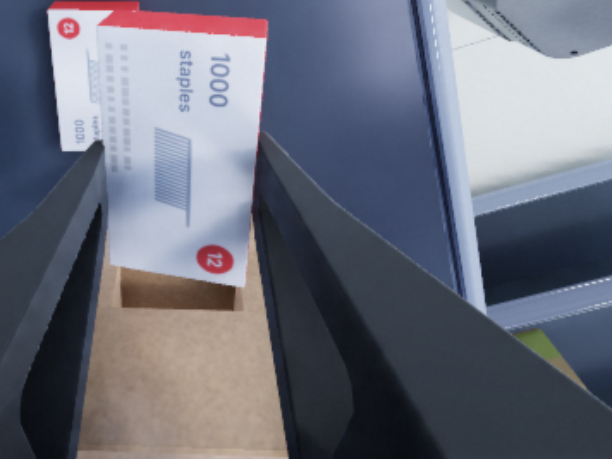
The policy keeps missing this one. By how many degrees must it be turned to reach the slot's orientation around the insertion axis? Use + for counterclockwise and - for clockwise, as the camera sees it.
10°
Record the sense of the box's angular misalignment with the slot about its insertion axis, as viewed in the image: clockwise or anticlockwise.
clockwise
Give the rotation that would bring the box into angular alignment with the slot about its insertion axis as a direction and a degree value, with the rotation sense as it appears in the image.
anticlockwise 10 deg
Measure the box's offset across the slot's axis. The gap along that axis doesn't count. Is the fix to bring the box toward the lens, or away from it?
Away from the lens, 17.7 mm.
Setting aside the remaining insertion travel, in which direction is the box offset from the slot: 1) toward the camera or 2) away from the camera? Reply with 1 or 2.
1
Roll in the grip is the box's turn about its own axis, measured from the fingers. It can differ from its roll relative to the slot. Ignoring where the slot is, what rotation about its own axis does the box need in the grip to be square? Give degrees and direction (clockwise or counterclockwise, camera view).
11° counterclockwise
